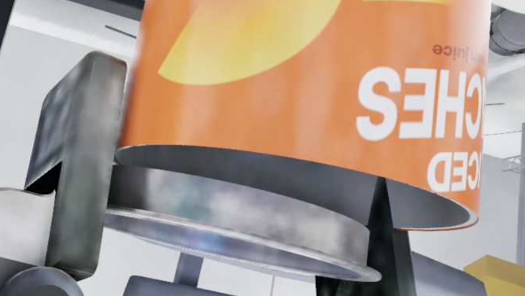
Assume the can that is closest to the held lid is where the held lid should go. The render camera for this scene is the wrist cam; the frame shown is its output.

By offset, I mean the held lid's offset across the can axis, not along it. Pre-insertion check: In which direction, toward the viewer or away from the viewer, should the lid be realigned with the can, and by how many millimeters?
Toward the viewer, 13.2 mm

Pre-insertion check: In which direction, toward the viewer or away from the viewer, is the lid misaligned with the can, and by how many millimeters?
Away from the viewer, 13.2 mm

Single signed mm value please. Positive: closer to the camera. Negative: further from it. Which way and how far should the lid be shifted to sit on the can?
13.2

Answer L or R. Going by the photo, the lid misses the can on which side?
L

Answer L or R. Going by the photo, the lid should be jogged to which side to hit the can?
R

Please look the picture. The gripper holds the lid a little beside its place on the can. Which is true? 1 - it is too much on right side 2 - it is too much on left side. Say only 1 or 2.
2
